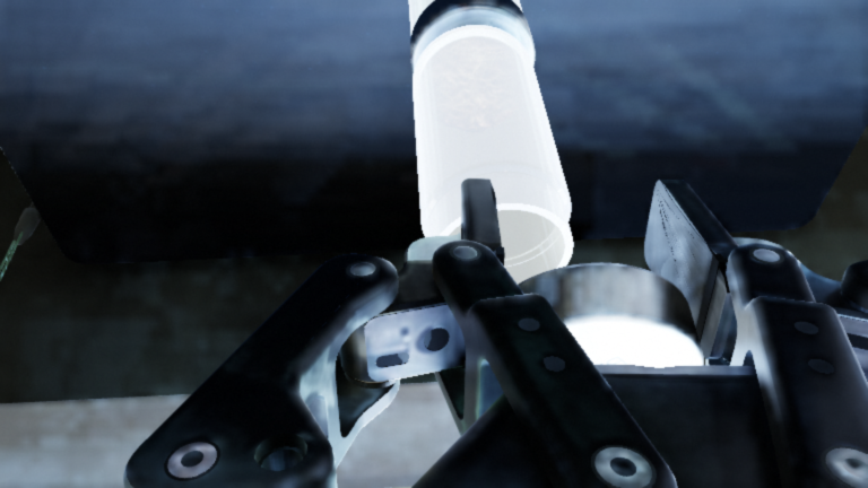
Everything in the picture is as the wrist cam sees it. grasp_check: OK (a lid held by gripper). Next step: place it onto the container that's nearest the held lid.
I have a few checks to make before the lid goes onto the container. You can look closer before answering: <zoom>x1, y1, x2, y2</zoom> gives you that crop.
<zoom>330, 10, 760, 440</zoom>
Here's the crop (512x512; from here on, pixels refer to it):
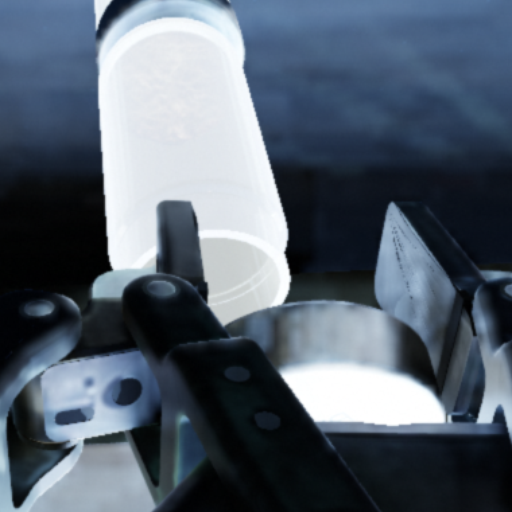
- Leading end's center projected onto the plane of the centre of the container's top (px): (269, 240)
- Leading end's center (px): (303, 376)
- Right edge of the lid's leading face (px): (428, 361)
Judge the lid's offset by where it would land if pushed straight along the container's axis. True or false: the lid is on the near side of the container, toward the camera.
True
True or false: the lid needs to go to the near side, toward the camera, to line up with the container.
False
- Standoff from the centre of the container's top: 36.0 mm
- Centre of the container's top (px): (205, 291)
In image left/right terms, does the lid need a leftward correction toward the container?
Yes
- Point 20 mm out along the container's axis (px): (216, 361)
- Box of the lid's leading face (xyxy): [184, 299, 428, 438]
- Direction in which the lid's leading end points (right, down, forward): [0.02, -0.74, 0.67]
